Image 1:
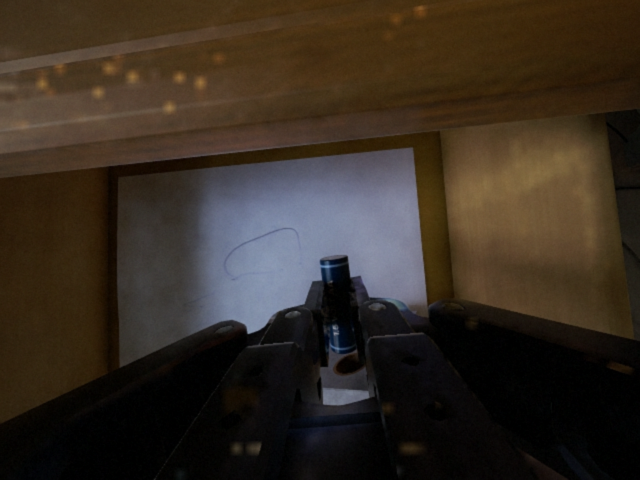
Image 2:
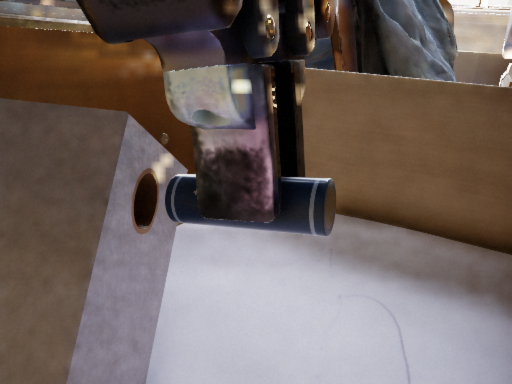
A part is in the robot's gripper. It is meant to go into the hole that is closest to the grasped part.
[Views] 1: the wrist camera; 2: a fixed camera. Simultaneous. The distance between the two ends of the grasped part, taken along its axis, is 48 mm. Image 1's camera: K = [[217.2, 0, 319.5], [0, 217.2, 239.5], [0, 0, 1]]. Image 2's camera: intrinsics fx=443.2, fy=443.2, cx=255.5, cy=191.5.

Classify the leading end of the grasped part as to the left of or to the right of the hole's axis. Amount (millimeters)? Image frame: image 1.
left, 1 mm

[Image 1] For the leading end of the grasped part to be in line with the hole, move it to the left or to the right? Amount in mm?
right, 1 mm

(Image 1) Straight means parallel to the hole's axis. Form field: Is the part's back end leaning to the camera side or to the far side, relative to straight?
The back end leans 10.5° to the camera side.

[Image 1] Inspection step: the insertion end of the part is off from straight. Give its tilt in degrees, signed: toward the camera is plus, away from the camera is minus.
-10.5°

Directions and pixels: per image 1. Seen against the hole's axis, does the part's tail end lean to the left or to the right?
right

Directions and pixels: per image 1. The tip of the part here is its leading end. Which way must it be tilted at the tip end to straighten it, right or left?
right

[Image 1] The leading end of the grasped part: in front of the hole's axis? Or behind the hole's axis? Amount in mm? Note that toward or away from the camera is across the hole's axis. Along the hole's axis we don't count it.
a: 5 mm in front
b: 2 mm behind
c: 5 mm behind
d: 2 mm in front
d

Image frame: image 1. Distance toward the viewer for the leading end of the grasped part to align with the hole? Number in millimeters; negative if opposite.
-2
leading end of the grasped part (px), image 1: x=344, y=348
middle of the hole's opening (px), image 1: x=351, y=363
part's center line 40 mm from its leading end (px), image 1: x=334, y=272
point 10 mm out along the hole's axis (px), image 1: x=344, y=344
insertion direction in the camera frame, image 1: [0.34, 0.94, -0.08]
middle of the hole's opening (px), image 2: x=146, y=201
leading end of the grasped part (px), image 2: x=175, y=198
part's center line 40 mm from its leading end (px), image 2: x=301, y=207
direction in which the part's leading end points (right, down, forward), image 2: [-0.91, -0.05, 0.42]
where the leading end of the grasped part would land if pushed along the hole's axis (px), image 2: x=146, y=194
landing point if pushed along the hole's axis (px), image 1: x=350, y=365
